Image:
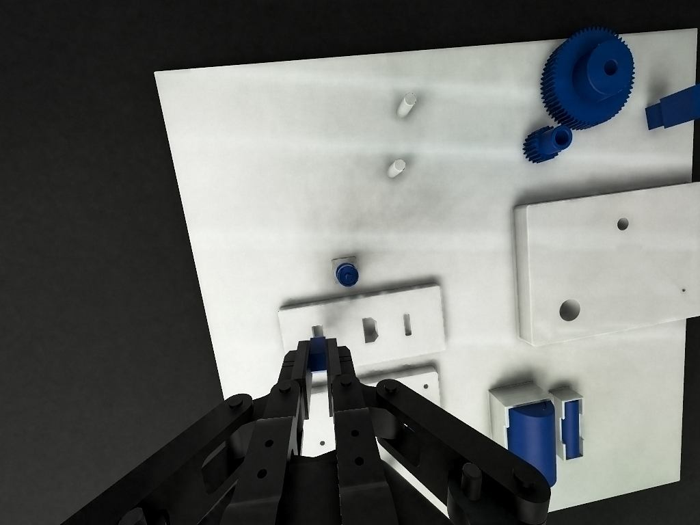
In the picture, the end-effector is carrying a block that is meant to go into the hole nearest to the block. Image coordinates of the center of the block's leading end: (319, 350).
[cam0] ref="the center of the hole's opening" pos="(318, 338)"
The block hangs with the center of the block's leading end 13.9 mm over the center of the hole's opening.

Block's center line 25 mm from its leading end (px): (318, 361)
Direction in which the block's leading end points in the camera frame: [-0.09, 0.09, 0.99]
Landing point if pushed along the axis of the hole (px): (319, 341)
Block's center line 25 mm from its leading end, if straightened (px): (318, 370)
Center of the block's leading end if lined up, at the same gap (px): (318, 347)
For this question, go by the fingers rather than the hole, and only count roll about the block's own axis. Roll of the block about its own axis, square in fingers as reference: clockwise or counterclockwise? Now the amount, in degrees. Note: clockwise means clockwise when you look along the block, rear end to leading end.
Counterclockwise, 1°
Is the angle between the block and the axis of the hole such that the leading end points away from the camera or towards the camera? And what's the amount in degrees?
Away, 12°
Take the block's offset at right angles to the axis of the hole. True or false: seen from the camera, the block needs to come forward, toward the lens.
True
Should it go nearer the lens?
Yes
